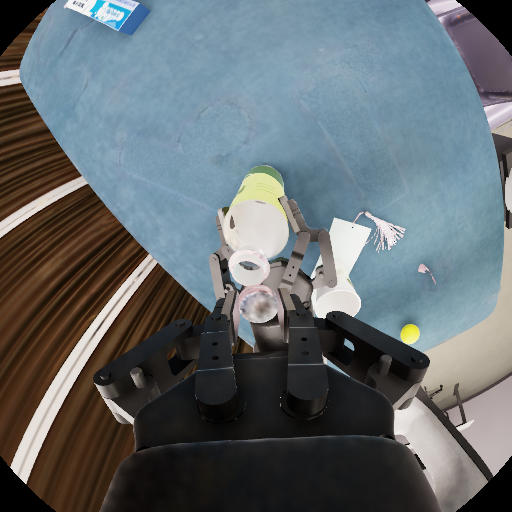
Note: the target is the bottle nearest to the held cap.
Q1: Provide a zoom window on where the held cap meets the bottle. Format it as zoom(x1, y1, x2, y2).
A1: zoom(200, 240, 300, 340)
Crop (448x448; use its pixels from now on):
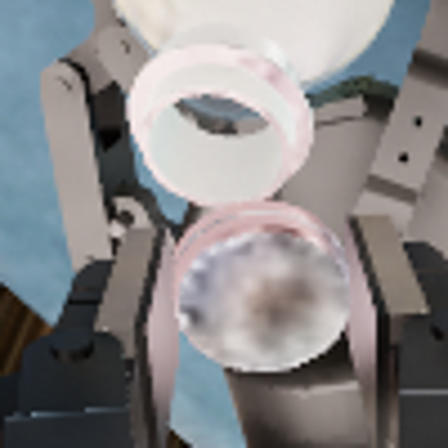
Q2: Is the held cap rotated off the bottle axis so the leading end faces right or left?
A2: Left
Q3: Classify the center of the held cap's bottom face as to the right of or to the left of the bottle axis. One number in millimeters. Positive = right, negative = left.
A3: 11.7
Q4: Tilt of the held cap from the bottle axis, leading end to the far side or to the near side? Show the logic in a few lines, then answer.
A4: Leading end at [259, 275]
10 mm back along its center line: [260, 312]
If it were straight, that would be at [249, 321]
The difference has a component of 10.0 px to the near side
At about 4.31 px/mm, that's 10.0 / 4.31 = 2.3 mm
Its rear end leans asin(2.3 / 10) = 13° that way, so its leading end points to the far side
Answer: Far side
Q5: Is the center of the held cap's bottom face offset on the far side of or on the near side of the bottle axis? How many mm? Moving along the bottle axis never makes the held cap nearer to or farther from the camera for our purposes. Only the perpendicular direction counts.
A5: Far side, 14.3 mm
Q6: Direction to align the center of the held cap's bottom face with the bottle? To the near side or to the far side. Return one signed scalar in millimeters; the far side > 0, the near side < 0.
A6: -14.3
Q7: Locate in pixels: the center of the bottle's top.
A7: [214, 151]
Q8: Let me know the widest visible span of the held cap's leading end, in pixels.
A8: 176 px
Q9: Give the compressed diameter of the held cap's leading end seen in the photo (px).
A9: 144 px
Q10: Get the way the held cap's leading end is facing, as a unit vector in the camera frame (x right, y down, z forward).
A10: [-0.01, -0.38, 0.93]
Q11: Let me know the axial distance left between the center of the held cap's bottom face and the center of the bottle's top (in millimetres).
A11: 10.7 mm
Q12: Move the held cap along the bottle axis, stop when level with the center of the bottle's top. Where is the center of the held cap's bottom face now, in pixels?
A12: [268, 231]
